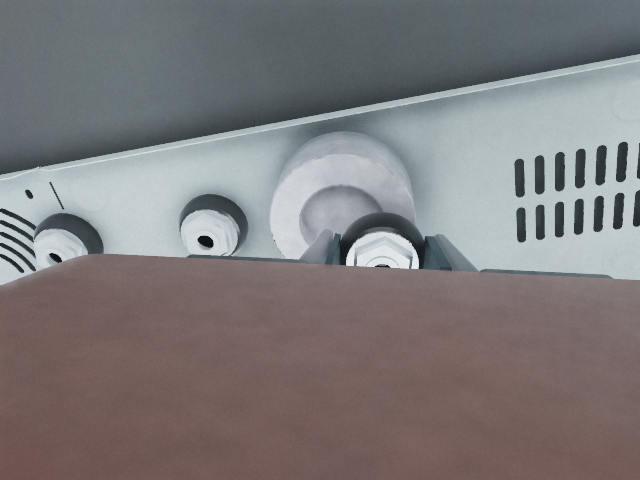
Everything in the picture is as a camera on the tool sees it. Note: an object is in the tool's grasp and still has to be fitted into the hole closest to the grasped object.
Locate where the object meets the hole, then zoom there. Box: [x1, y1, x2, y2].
[270, 80, 570, 380]
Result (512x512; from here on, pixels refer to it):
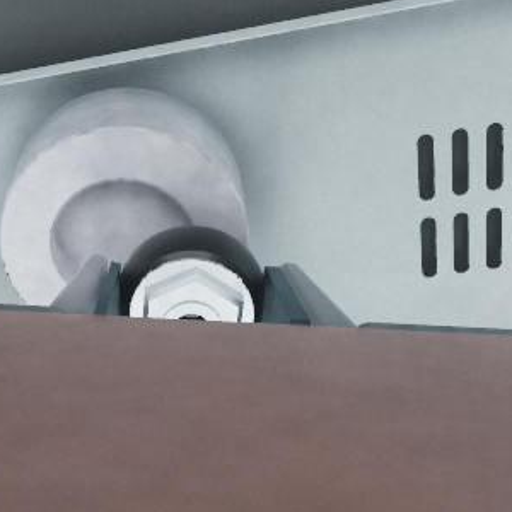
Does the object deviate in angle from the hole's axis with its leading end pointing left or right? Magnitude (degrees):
right, 1 deg
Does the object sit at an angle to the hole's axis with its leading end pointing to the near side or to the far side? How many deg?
far side, 3 deg
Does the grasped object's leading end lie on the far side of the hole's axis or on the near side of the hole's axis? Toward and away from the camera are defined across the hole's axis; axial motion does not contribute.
far side
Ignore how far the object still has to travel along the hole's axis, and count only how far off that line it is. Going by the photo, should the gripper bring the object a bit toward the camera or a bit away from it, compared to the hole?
A bit toward the camera, 3 mm.
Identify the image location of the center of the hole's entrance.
(122, 246)
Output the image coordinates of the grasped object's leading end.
(191, 292)
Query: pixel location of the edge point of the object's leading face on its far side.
(188, 354)
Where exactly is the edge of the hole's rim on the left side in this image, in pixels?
(49, 244)
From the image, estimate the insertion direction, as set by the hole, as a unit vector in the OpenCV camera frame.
[0.08, -0.50, 0.86]
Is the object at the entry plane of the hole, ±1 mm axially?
no
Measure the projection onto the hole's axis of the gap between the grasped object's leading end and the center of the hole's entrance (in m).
0.014 m
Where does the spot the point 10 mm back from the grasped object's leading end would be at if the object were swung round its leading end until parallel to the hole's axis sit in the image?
(192, 319)
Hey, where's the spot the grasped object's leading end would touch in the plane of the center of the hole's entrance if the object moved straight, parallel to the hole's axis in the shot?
(189, 258)
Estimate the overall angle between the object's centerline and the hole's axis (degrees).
3 deg
